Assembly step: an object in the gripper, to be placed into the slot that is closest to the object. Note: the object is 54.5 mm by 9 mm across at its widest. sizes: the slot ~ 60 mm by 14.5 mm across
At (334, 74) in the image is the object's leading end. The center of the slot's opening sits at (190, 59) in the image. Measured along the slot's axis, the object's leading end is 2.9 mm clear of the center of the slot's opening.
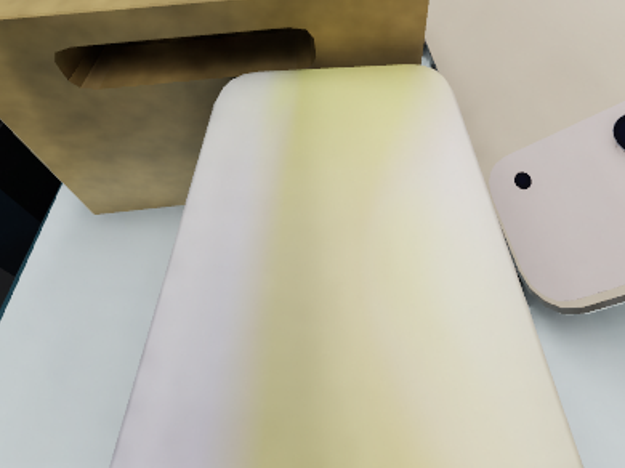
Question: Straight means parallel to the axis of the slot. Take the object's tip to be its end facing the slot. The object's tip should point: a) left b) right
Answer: a

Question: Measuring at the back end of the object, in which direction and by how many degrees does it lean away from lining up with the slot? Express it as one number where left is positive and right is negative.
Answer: +3.1°

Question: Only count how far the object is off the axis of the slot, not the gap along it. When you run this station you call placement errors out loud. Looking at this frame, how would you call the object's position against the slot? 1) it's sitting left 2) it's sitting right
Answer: 2

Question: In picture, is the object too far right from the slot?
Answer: Yes
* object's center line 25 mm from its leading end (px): (336, 169)
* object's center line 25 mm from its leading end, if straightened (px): (343, 169)
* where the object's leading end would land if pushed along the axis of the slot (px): (333, 65)
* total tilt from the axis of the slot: 3.2°
